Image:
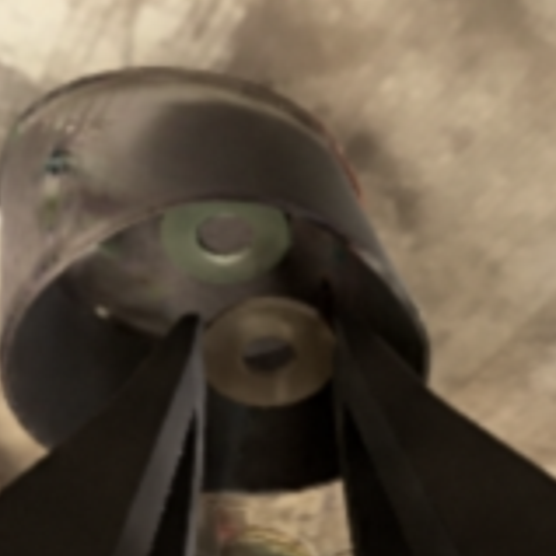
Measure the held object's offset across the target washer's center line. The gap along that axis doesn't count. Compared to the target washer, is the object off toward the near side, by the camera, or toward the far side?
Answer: Toward the far side, 2 mm.

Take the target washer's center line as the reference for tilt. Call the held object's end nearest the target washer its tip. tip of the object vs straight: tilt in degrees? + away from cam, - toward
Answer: +6°

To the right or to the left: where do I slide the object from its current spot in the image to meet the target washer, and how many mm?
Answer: To the left, 8 mm
